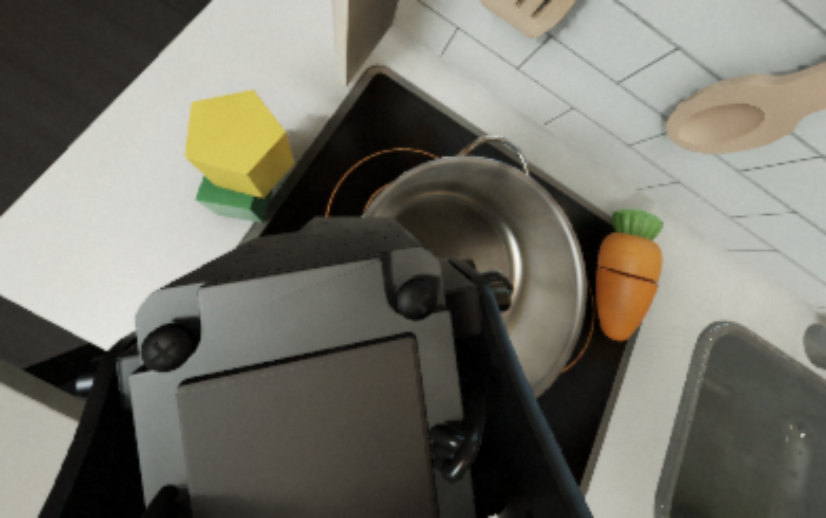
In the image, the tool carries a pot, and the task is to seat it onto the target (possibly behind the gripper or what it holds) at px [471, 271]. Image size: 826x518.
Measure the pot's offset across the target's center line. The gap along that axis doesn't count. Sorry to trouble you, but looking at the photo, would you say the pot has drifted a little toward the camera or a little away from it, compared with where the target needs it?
toward
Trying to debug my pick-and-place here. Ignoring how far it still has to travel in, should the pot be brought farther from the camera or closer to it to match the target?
Farther
